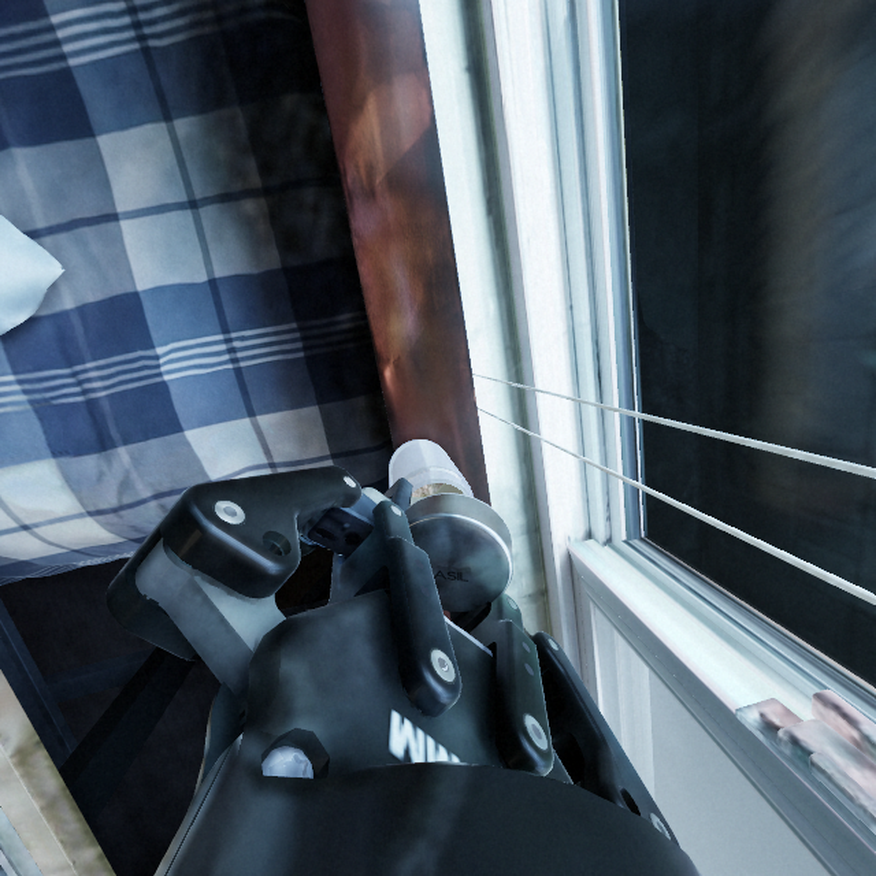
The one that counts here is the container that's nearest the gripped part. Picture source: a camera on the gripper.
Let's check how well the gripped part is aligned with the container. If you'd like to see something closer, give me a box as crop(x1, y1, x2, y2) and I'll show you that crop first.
crop(330, 390, 570, 630)
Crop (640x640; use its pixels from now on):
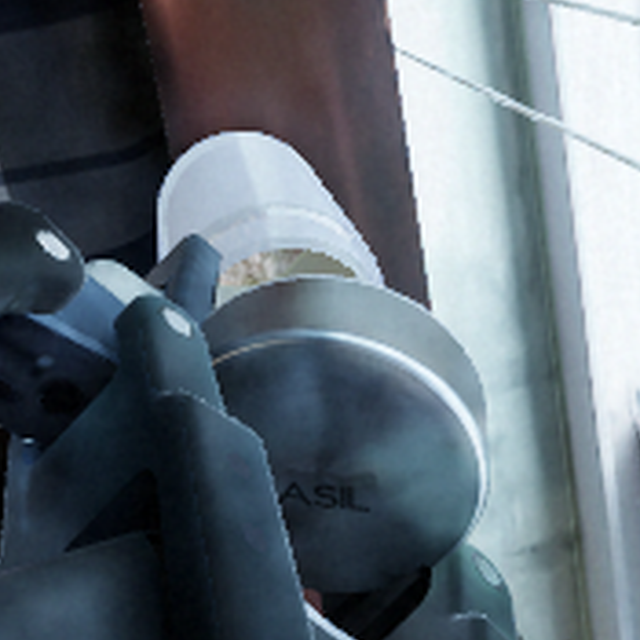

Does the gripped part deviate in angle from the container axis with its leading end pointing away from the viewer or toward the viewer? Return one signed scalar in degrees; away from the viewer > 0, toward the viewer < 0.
-8

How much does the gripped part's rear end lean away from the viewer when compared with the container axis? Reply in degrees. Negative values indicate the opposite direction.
8

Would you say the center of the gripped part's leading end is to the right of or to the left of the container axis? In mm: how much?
3 mm right

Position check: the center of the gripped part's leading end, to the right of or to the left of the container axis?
right

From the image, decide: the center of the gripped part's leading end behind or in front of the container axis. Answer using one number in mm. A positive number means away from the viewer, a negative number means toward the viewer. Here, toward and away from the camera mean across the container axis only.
-3

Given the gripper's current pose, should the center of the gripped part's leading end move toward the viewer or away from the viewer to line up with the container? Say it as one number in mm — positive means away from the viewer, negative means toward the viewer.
3

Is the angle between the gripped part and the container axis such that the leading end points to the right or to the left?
right

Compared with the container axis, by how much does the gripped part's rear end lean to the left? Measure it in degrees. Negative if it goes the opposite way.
19

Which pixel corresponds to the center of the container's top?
[285, 341]

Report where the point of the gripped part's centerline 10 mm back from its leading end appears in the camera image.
[320, 455]

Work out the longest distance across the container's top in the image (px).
220

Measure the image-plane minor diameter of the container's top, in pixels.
201

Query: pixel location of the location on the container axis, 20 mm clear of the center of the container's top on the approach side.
[302, 393]

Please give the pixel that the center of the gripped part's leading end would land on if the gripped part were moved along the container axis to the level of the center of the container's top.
[296, 319]

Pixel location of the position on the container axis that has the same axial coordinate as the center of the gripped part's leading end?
[315, 431]

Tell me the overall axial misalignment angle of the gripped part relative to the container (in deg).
21
